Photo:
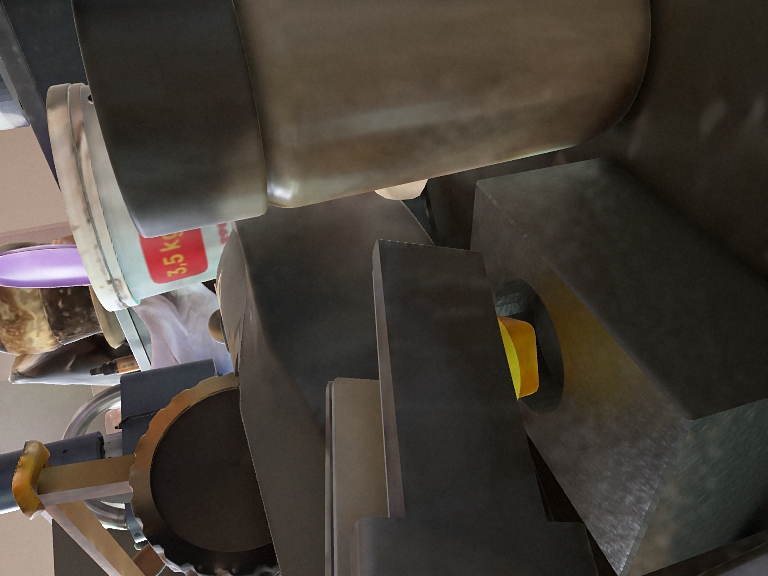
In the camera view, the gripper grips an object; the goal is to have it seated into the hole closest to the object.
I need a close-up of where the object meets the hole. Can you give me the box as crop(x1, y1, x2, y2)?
crop(420, 200, 670, 450)
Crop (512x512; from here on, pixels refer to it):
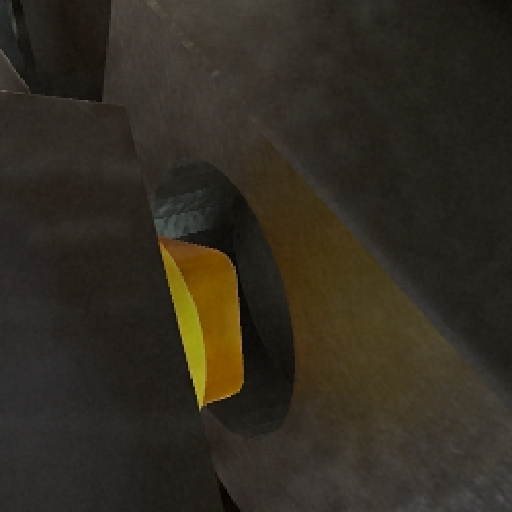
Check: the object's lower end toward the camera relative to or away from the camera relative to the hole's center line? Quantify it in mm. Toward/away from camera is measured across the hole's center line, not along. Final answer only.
0 mm
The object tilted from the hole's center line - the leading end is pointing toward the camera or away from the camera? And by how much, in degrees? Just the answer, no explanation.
11 degrees away
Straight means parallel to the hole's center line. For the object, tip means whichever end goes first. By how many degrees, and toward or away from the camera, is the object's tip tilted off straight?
11 degrees, away from the camera.
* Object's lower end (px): (194, 311)
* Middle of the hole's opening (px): (216, 298)
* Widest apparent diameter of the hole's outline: 293 px
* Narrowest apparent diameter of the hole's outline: 123 px
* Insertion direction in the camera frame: [0.95, -0.21, 0.24]
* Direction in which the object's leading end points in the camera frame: [0.88, -0.18, 0.43]
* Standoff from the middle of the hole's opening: 2 mm
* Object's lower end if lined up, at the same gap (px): (194, 303)
